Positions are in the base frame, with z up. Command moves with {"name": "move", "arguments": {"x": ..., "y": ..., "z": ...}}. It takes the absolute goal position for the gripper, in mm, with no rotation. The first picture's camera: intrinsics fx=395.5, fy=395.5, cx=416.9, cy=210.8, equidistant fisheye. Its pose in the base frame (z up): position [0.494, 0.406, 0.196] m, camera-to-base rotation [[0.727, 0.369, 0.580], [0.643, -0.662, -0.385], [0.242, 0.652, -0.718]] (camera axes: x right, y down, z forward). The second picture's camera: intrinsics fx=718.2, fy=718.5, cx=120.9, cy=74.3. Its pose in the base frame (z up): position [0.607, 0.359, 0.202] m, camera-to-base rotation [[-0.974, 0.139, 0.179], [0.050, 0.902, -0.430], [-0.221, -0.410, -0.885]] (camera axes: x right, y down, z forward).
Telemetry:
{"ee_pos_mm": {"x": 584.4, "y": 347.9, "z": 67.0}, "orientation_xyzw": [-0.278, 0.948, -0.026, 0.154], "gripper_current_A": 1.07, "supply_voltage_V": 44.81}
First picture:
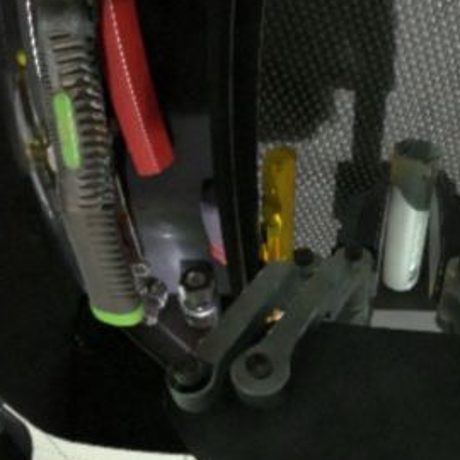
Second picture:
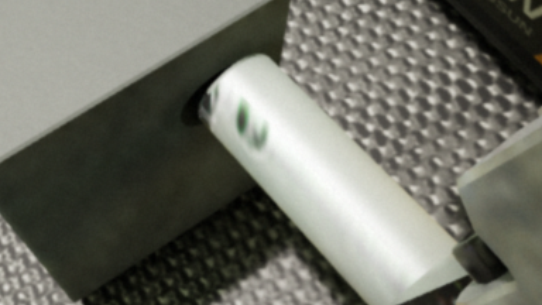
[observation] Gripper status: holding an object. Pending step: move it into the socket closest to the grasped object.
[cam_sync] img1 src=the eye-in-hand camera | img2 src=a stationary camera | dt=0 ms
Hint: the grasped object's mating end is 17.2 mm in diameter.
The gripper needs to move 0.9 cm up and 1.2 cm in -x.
{"name": "move", "arguments": {"x": 572.4, "y": 347.9, "z": 76.0}}
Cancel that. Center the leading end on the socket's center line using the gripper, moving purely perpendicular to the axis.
{"name": "move", "arguments": {"x": 585.8, "y": 348.7, "z": 62.3}}
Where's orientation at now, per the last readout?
[-0.278, 0.948, -0.026, 0.154]
